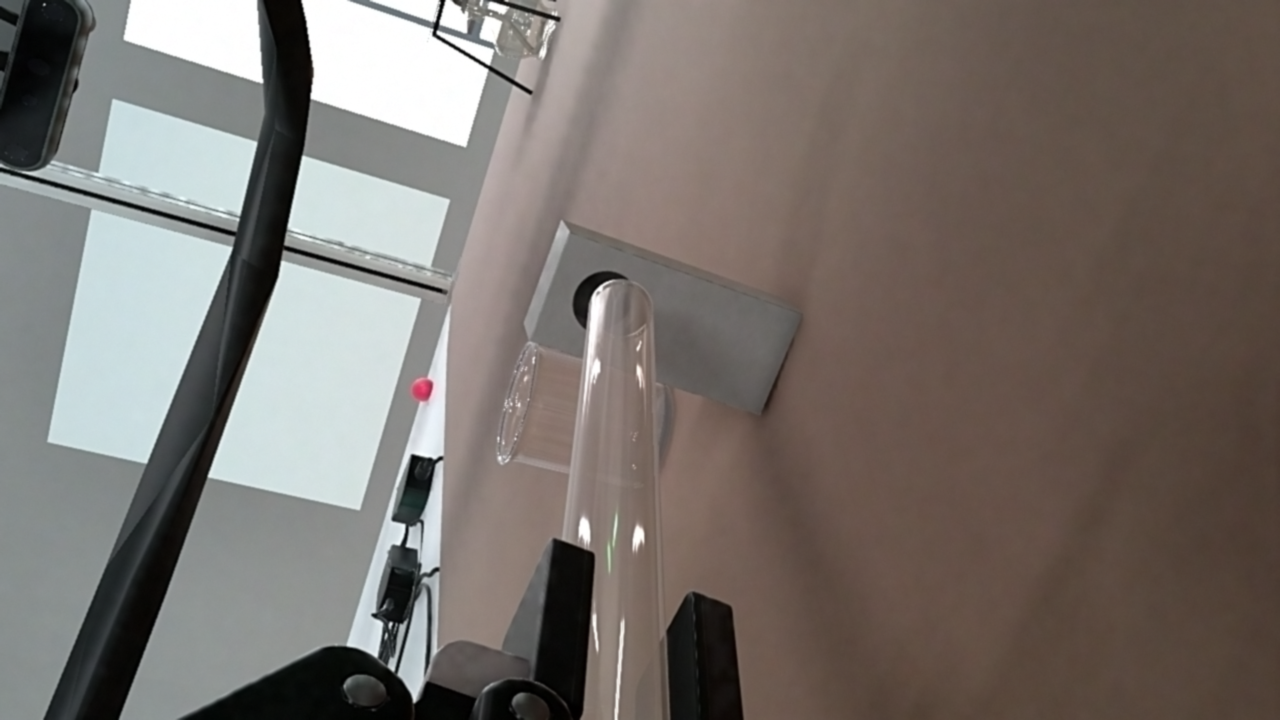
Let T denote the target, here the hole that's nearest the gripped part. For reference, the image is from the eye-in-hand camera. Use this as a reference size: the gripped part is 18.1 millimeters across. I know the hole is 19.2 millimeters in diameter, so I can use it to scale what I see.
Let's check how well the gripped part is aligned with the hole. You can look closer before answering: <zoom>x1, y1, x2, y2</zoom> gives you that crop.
<zoom>540, 230, 730, 420</zoom>
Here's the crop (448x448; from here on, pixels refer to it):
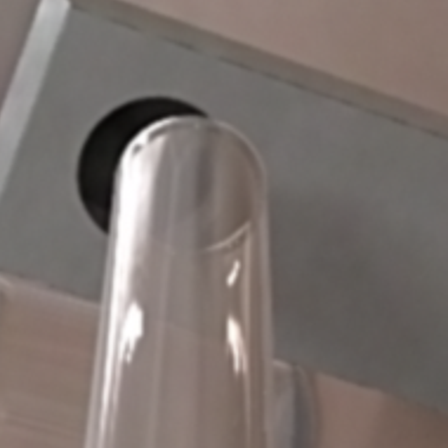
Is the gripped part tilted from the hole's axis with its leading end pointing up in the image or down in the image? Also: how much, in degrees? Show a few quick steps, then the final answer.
Leading end at (191, 187)
50 mm back along its center line: (184, 357)
If it were straight, that would be at (271, 310)
The difference has a component of 45.2 px down in the image
At about 9.44 px/mm, that's 45.2 / 9.44 = 4.8 mm
Its rear end leans asin(4.8 / 50) = 6° that way, so its leading end points up in the image
Final answer: 6° up
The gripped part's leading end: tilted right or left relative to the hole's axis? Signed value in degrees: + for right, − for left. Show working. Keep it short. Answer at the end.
Leading end at (191, 187)
50 mm back along its center line: (184, 357)
If it were straight, that would be at (271, 310)
The difference has a component of 85.7 px left
At about 9.78 px/mm, that's 85.7 / 9.78 = 8.8 mm
Its rear end leans asin(8.8 / 50) = 10° that way, so its leading end points right
Final answer: 10
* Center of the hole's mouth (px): (154, 173)
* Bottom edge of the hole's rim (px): (155, 248)
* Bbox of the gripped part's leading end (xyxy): [115, 115, 266, 257]
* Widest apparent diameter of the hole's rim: 157 px
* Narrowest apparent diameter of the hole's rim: 150 px
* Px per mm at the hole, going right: 8.1
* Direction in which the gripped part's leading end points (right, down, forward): [0.00, -0.39, 0.92]
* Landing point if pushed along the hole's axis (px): (179, 169)
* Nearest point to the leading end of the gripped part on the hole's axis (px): (165, 191)
